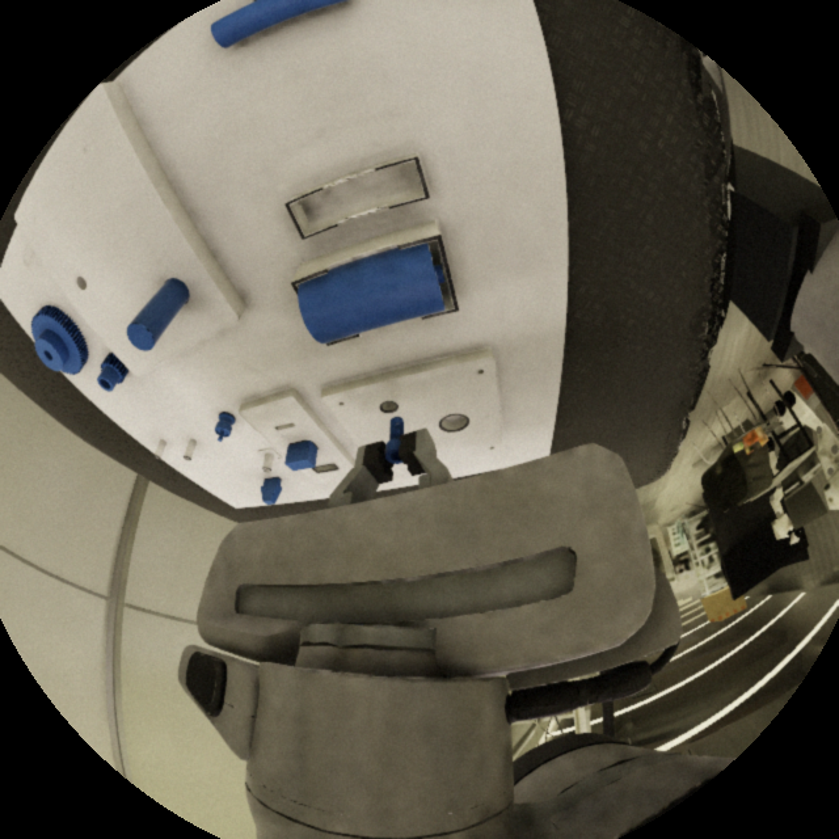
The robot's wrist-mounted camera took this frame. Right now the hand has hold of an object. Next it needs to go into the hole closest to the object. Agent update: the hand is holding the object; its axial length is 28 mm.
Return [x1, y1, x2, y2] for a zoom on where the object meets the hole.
[330, 380, 470, 520]
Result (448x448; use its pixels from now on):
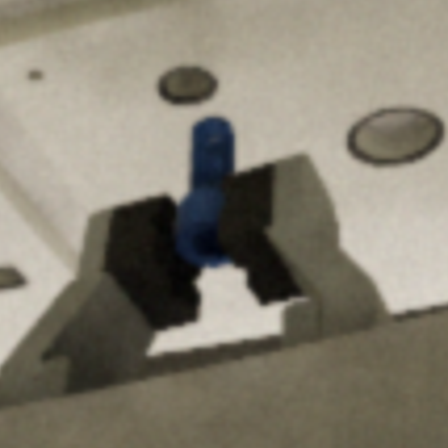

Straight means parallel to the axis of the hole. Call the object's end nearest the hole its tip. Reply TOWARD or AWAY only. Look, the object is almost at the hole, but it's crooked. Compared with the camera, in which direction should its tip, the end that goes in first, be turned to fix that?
TOWARD

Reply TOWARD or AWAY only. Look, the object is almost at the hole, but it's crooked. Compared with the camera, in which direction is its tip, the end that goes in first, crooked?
AWAY

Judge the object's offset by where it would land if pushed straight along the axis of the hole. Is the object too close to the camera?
Yes.

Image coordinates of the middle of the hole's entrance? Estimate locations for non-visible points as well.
(187, 86)

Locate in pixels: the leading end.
(212, 132)

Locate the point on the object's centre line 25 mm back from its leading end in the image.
(212, 231)

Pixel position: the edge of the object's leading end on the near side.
(212, 116)

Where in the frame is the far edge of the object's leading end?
(212, 147)

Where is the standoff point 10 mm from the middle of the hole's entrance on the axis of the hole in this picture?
(187, 125)

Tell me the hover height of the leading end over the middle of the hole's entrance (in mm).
16.6 mm

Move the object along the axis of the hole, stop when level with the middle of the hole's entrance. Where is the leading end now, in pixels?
(211, 65)

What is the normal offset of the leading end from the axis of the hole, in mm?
8.0 mm
